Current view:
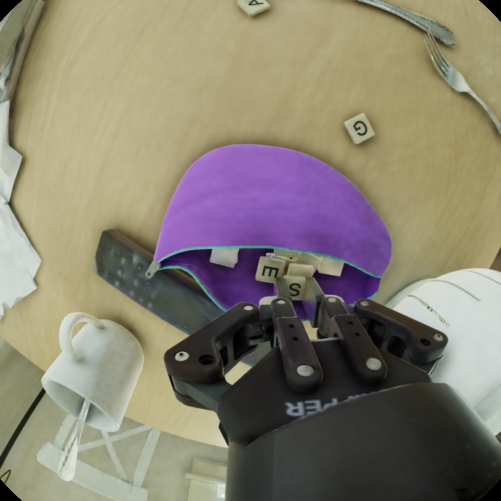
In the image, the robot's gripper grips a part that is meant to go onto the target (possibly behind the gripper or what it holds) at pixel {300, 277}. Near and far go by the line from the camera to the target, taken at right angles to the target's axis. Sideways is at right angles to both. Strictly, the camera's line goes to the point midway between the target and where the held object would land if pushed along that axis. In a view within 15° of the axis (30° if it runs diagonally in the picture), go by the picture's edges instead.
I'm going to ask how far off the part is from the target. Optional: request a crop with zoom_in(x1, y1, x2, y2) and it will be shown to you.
zoom_in(260, 220, 360, 320)
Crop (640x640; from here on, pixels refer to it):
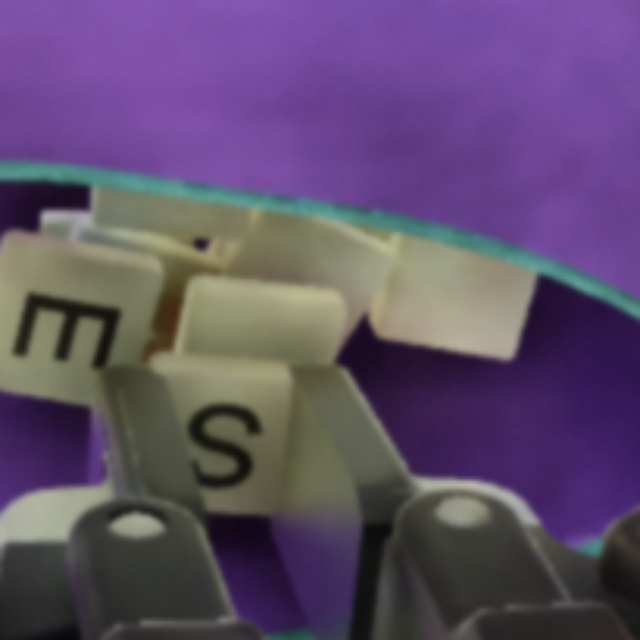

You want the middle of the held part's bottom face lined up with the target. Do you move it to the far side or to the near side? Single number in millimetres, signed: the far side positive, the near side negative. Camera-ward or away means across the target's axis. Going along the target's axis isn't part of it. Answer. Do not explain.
-3.9

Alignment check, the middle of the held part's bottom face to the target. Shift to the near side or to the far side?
near side

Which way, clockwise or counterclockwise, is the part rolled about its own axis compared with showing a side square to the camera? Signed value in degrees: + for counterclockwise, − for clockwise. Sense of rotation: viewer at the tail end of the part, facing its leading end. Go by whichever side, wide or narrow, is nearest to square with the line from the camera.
-24.3

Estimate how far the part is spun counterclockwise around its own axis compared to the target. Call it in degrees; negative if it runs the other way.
1.2

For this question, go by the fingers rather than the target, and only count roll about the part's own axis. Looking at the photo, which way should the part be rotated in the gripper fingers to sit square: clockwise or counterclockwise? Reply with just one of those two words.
counterclockwise

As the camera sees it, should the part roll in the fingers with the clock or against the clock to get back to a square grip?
against the clock

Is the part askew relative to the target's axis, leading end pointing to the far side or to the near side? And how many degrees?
0.2° to the near side

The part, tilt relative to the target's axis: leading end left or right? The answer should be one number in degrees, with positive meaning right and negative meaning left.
0.3

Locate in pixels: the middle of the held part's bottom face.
x=215, y=425

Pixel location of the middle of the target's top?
x=257, y=370

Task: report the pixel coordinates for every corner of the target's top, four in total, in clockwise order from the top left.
x=194, y=288, x=351, y=305, x=315, y=445, x=163, y=432

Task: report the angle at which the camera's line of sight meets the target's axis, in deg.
31.0

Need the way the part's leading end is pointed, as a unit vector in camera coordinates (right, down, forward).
[0.01, -0.38, 0.92]

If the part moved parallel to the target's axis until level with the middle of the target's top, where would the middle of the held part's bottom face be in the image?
x=212, y=415

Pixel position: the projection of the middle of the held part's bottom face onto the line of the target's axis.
x=260, y=379
